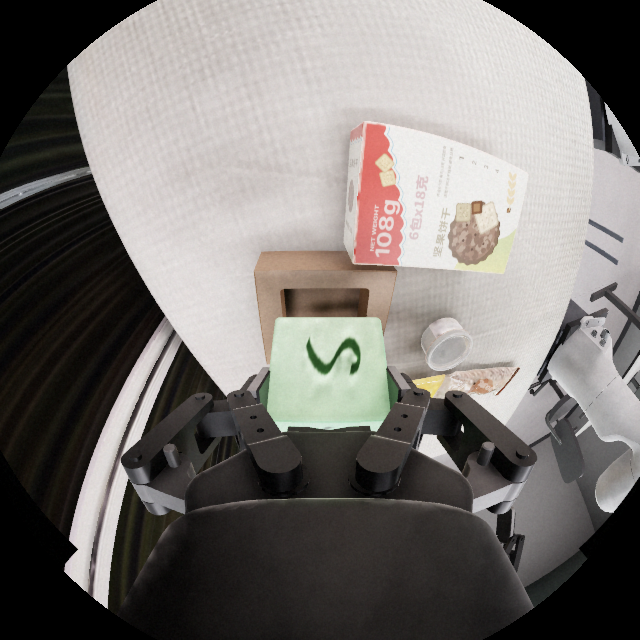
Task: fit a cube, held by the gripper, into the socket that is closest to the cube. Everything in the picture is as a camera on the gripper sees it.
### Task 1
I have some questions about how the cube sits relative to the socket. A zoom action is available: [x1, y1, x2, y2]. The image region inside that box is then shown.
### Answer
[200, 250, 440, 490]
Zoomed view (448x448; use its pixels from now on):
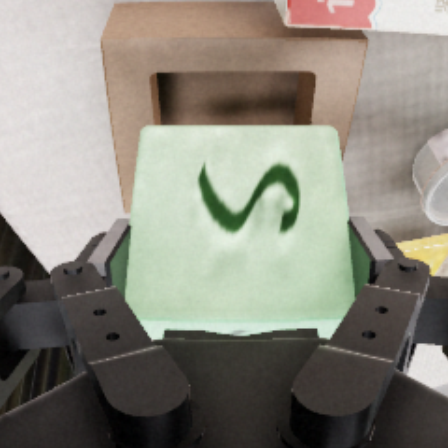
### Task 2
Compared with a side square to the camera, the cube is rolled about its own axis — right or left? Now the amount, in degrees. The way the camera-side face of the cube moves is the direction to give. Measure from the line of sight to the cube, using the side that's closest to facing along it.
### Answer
right, 1 degree
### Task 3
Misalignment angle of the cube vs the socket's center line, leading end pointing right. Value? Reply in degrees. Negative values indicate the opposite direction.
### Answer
6
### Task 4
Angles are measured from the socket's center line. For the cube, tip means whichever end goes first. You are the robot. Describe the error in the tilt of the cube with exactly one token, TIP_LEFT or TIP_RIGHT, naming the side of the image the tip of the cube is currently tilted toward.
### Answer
TIP_RIGHT
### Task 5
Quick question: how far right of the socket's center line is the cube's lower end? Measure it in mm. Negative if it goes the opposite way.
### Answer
0.9
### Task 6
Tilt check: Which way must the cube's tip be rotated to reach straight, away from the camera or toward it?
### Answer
The tip must be rotated 19° away from the camera.
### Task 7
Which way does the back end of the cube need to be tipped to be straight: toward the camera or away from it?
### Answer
The back end needs to be tipped toward the camera.
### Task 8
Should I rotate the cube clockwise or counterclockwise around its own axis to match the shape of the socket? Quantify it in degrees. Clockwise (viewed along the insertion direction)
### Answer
clockwise, 3 degrees
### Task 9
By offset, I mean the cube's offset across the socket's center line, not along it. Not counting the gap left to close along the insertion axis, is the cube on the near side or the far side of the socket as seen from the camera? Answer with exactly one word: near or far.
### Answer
near
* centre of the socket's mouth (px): (233, 137)
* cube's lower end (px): (240, 170)
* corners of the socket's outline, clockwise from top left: (149, 72), (320, 71), (300, 189), (158, 193)
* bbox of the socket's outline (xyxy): [149, 71, 320, 193]
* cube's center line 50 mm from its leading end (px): (240, 288)
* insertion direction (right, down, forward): [-0.07, -0.59, 0.80]
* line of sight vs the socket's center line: 38 degrees
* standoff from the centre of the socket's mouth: 26.7 mm
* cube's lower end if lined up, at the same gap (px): (238, 176)
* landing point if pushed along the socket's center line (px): (234, 132)
